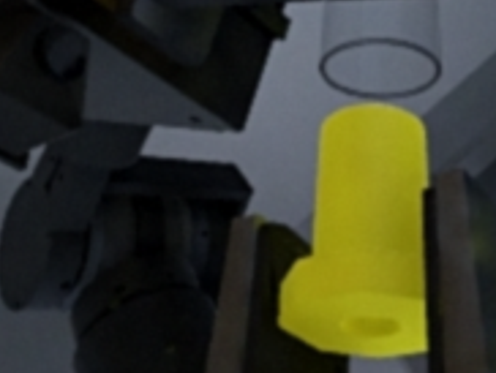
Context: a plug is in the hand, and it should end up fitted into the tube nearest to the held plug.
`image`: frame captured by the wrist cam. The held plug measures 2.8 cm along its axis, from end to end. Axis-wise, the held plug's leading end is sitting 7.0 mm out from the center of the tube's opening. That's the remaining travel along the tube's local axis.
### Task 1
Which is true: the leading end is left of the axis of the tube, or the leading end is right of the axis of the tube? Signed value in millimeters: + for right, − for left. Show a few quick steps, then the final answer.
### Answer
Leading end at (372, 130), tube at (380, 72)
Gap along the axis ≈ 7.0 mm
Pushed straight in, it lands at (373, 89)
Its miss has a component of 6.5 px left
Scale that way ≈ 6.4 px/mm
Offset = 6.5 / 6.4 = 1.0 mm
So: -1.0
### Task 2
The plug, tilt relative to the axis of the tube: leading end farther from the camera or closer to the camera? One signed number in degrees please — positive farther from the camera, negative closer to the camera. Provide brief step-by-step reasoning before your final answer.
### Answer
If it were straight, the plug would be seen about 66° from end-on
It's seen about 60° from end-on
Its rear end leans 66 - 60 = 6° closer to the camera, so its leading end points farther from the camera
So: 6
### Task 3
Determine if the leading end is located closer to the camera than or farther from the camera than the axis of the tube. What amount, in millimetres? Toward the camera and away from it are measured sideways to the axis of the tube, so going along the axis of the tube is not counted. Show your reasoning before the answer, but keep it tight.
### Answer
Leading end at (372, 130), tube at (380, 72)
Gap along the axis ≈ 7.0 mm
Pushed straight in, it lands at (373, 89)
Its miss has a component of 16.6 px farther from the camera
Scale that way ≈ 2.97 px/mm
Offset = 16.6 / 2.97 = 5.6 mm
So: 5.6 mm farther
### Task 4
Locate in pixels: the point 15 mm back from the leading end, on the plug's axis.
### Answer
(371, 226)
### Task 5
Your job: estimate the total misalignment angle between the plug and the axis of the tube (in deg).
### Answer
6
